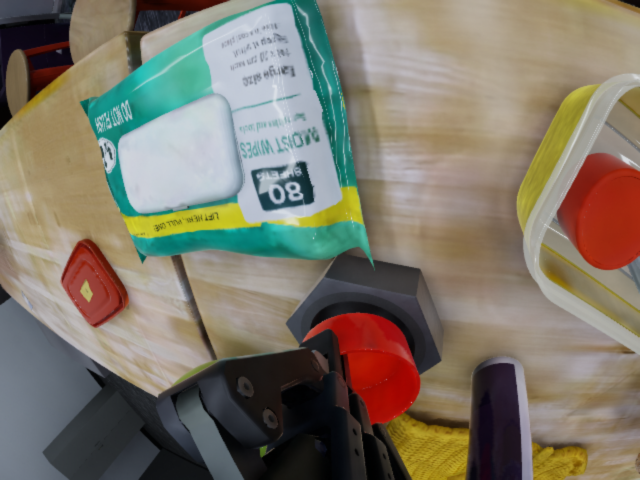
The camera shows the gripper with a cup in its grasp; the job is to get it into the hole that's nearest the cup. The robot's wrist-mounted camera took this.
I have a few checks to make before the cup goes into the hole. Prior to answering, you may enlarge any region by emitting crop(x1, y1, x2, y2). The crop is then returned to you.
crop(230, 180, 450, 400)
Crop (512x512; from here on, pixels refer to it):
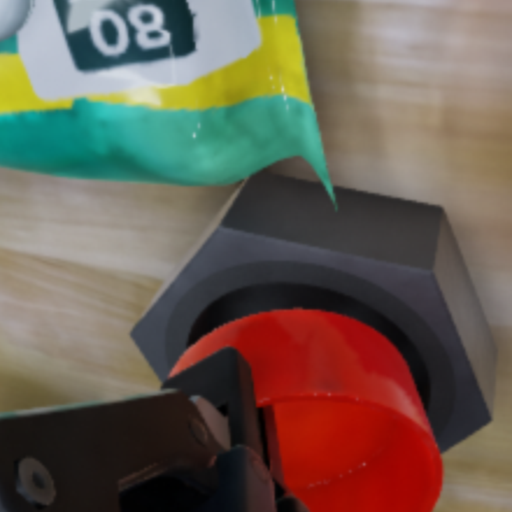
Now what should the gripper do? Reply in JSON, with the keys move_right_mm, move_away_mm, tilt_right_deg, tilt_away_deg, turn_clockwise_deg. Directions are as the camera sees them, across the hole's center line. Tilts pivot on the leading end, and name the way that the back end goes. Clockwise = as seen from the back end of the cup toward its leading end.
{"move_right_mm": 2.1, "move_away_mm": 8.5, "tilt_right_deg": -18, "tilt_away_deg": 9, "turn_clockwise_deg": 0}
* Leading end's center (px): (287, 406)
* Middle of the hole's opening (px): (304, 382)
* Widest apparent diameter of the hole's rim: 250 px
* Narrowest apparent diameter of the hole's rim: 170 px
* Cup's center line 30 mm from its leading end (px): (295, 485)
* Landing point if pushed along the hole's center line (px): (304, 362)
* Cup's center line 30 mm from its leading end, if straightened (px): (255, 488)
